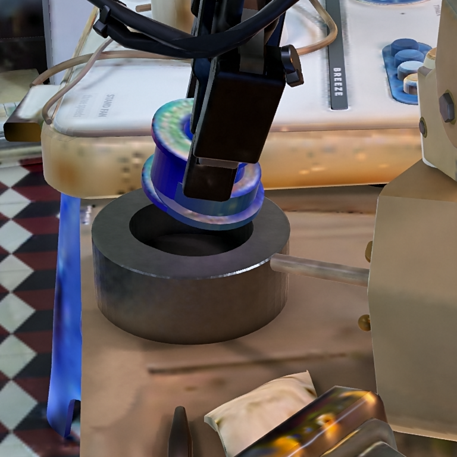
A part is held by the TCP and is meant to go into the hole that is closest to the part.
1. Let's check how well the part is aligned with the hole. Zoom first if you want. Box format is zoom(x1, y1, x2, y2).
zoom(100, 120, 360, 380)
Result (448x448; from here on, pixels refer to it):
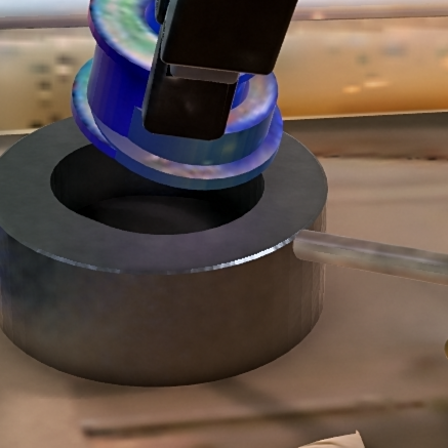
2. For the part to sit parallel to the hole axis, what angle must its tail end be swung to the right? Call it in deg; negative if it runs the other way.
-12
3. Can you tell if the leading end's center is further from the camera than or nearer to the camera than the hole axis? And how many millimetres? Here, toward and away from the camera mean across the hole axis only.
0 mm
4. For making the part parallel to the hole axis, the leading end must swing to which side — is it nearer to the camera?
yes
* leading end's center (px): (174, 120)
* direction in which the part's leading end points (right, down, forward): [-0.22, 0.72, 0.65]
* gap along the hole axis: 19 mm
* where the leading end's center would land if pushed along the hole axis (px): (175, 181)
